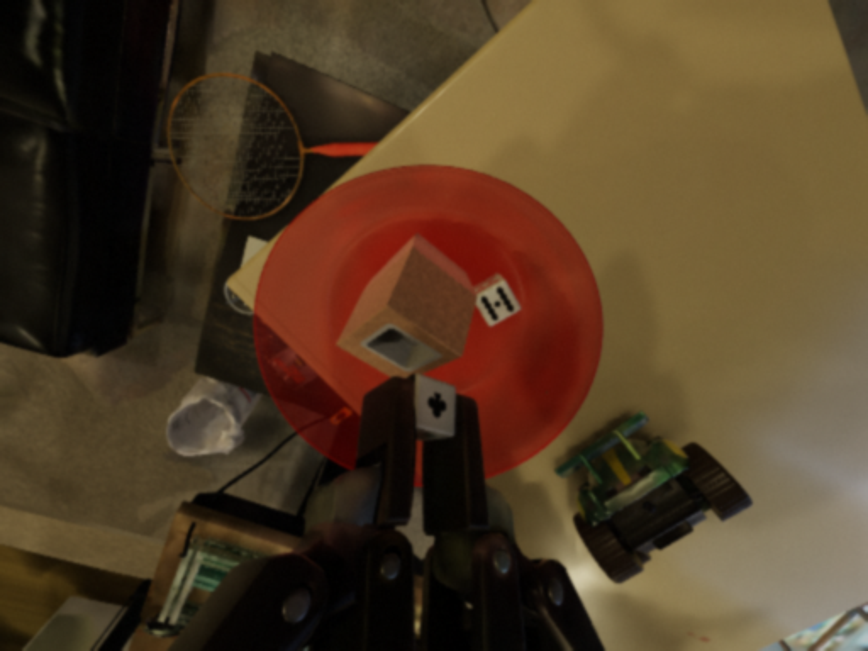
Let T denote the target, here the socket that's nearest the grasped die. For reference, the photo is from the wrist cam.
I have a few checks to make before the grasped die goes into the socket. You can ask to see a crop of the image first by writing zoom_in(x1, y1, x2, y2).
zoom_in(330, 290, 540, 500)
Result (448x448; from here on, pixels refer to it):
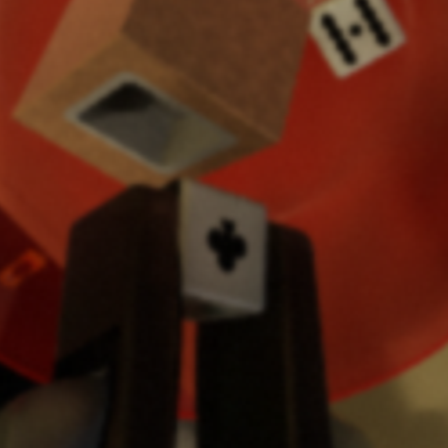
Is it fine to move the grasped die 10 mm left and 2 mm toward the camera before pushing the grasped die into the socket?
Not yet. Tilt the grasped die's rear end 12 deg left and 7 deg toward the camera, pivoting on its leading end. Turn it 6 deg counterclockwise, as seen from its rear end. Then make that move, and guide it straight in.
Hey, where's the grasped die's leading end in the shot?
x=193, y=199
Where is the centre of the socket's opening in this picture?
x=147, y=127
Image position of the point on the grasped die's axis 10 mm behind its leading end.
x=187, y=266
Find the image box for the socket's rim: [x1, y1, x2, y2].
[74, 77, 225, 170]
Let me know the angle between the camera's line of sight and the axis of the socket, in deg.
60 deg
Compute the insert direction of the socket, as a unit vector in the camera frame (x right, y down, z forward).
[0.25, -0.77, 0.58]
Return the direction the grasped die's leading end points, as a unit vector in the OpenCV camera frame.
[0.07, -0.89, 0.45]
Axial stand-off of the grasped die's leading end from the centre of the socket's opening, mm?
8 mm
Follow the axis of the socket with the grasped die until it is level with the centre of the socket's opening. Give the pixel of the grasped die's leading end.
x=207, y=155
